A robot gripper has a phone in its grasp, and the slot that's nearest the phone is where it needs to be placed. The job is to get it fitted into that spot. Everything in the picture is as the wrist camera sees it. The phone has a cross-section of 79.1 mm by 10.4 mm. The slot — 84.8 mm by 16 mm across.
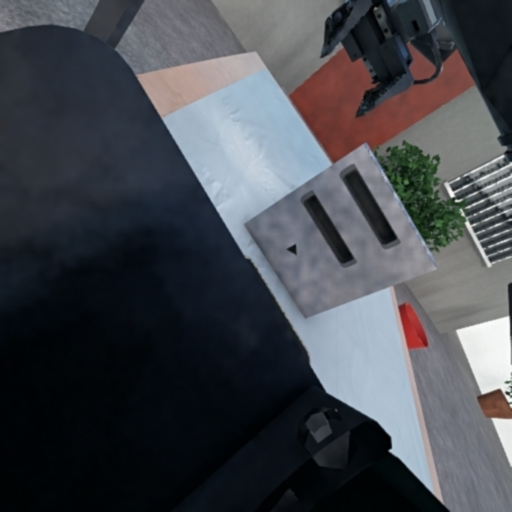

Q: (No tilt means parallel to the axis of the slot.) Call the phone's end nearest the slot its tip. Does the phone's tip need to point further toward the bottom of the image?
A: No
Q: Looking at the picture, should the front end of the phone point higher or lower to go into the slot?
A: higher
